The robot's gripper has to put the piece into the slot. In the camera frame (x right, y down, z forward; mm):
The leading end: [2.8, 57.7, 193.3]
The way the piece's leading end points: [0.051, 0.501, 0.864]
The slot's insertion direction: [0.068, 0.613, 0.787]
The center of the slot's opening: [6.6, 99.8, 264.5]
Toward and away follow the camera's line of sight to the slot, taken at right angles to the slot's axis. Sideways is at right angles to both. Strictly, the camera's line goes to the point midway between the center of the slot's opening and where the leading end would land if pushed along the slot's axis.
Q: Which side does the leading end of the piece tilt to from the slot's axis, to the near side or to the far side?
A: far side
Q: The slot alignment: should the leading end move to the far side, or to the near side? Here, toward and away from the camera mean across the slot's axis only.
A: far side
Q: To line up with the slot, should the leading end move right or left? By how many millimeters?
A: 0.2 mm left
